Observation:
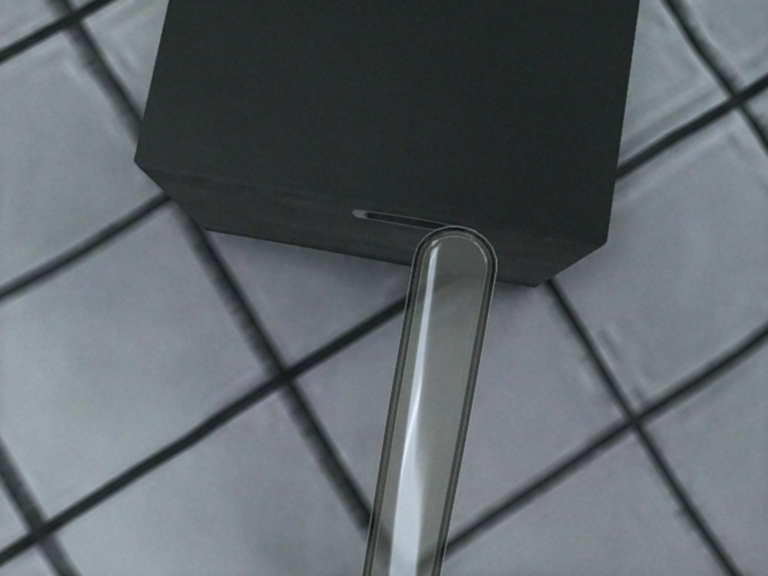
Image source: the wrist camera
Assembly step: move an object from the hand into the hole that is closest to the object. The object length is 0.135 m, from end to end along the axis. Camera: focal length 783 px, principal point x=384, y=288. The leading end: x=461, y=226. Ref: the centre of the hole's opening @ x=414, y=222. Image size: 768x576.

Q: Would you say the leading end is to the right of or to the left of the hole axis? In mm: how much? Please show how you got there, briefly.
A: Leading end at x=461, y=226, hole at x=414, y=222
Gap along the axis ≈ 0.4 mm
Pushed straight in, it lands at x=462, y=223
Its miss has a component of 46.6 px to the right
Scale that way ≈ 7.87 px/mm
Offset = 46.6 / 7.87 = 5.9 mm
Final answer: right, 5.9 mm

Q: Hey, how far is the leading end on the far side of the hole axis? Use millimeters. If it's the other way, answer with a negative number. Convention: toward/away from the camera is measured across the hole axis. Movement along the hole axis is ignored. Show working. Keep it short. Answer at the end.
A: Leading end at x=461, y=226, hole at x=414, y=222
Gap along the axis ≈ 0.4 mm
Pushed straight in, it lands at x=462, y=223
Its miss has a component of 6.6 px nearer to the camera
Scale that way ≈ 1.72 px/mm
Offset = 6.6 / 1.72 = 3.8 mm
Final answer: -3.8

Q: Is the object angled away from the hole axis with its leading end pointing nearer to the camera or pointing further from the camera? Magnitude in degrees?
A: nearer, 11 deg
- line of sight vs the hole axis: 78 deg
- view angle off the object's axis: 88 deg
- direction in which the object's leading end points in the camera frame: [0.16, -0.98, -0.06]
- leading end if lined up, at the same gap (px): x=414, y=225
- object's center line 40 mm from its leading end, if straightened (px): x=408, y=554
